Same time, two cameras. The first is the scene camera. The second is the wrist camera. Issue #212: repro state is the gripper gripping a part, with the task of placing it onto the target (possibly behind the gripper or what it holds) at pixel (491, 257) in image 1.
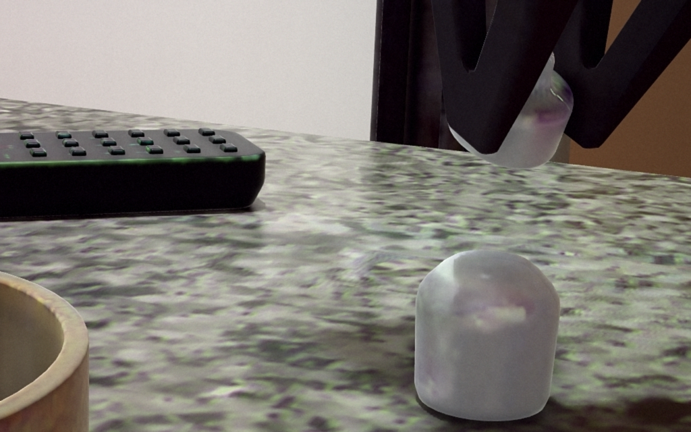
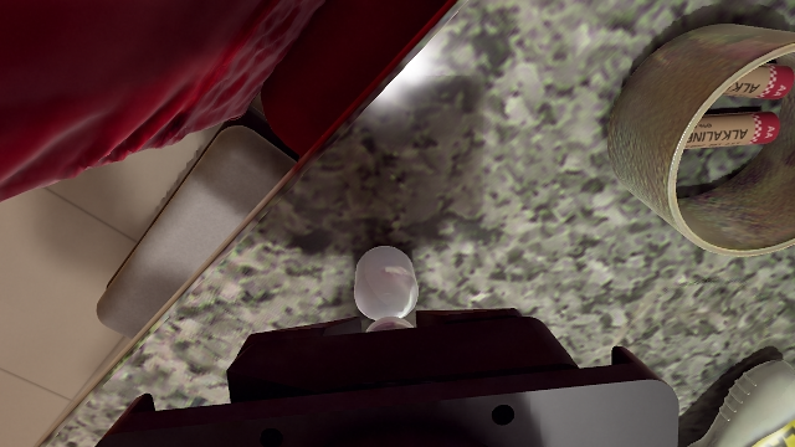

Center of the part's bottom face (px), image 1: (500, 134)
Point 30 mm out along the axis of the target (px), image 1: (501, 112)
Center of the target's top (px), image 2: (387, 306)
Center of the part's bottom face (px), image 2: (391, 344)
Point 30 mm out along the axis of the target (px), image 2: (391, 352)
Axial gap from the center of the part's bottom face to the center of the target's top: 25.5 mm
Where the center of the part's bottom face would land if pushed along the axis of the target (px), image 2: (387, 305)
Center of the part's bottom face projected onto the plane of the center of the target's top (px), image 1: (491, 257)
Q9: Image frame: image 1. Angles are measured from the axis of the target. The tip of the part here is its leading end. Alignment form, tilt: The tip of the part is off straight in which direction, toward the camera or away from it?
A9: The tip is off straight by 24.5° away from the camera.
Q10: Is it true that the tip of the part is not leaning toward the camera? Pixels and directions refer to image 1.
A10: Yes
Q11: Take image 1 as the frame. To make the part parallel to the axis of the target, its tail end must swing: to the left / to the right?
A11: Left
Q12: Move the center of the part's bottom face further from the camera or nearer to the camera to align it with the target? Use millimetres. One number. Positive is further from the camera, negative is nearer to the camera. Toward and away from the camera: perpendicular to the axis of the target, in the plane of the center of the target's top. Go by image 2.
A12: 0.2
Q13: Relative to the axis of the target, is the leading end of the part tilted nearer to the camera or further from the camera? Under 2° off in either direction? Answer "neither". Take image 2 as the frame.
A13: Further
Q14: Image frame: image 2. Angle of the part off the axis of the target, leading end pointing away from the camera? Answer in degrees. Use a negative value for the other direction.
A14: 28.9
